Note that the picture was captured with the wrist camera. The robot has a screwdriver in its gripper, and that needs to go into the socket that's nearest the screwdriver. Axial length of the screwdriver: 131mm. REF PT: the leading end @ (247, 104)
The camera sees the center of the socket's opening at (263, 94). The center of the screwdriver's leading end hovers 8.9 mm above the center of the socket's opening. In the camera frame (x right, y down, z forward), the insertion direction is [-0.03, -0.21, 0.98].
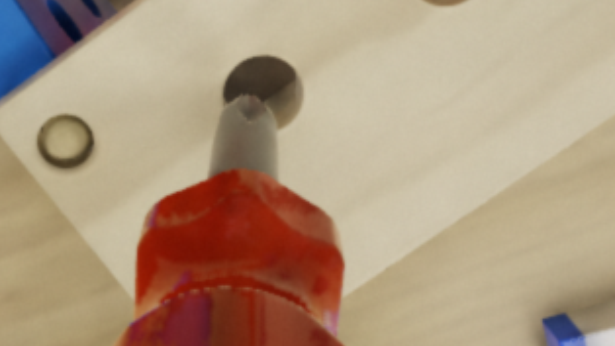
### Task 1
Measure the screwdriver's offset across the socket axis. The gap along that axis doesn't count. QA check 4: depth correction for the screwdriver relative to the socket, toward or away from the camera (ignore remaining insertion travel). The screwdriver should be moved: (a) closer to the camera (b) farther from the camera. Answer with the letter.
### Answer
b
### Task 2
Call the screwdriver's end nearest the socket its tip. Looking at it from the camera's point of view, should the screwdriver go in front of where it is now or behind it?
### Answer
behind
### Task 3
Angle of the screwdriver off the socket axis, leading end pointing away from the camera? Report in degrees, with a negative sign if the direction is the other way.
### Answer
-3
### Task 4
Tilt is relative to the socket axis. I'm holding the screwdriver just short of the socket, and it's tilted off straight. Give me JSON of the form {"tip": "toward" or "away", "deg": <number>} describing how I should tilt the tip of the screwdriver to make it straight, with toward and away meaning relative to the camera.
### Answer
{"tip": "away", "deg": 3}
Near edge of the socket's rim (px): (250, 58)
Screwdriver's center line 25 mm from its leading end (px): (244, 165)
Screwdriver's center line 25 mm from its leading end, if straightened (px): (262, 150)
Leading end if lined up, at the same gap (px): (268, 108)
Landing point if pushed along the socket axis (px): (243, 91)
